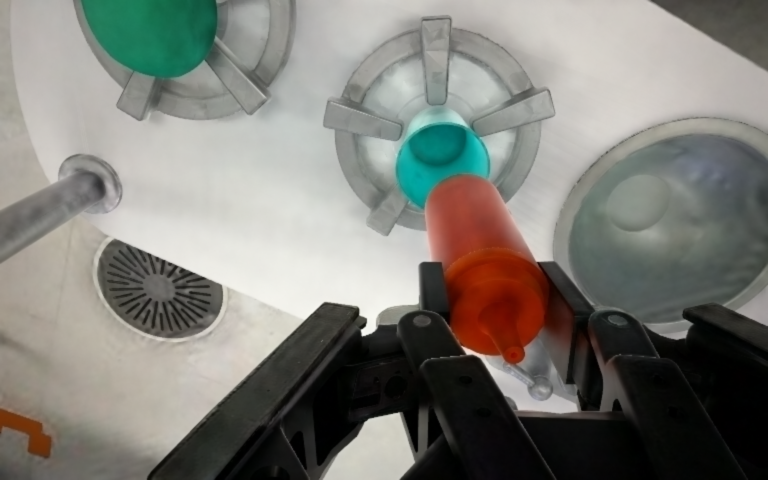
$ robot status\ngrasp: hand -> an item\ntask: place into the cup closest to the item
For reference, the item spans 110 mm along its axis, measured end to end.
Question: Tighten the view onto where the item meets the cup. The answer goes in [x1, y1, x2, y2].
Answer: [250, 70, 660, 480]
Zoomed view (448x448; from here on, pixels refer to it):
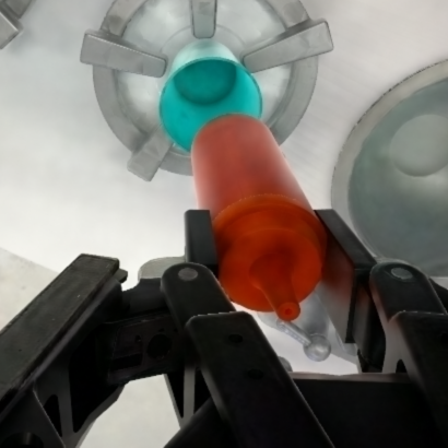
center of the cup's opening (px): [210, 108]
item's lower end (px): [232, 151]
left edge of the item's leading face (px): [191, 159]
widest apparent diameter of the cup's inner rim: 99 px
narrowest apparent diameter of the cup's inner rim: 93 px
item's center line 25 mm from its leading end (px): [237, 177]
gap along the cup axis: 34.4 mm
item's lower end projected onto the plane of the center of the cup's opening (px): [226, 124]
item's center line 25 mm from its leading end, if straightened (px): [238, 175]
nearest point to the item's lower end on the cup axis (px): [214, 133]
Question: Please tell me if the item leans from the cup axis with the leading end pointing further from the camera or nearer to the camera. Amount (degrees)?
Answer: 2° nearer
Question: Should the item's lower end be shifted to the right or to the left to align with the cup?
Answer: left
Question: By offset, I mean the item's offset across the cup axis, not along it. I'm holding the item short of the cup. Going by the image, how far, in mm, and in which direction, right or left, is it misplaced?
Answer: 5.7 mm, right
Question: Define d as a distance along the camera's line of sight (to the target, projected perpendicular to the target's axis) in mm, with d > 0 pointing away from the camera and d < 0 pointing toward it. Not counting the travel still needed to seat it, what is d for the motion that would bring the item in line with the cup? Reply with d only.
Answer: -9.3
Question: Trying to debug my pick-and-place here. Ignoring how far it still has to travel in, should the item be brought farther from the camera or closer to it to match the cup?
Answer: Closer
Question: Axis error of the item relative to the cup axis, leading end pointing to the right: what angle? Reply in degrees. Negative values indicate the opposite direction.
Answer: +1
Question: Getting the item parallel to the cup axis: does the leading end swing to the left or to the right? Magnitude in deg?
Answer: 1° left
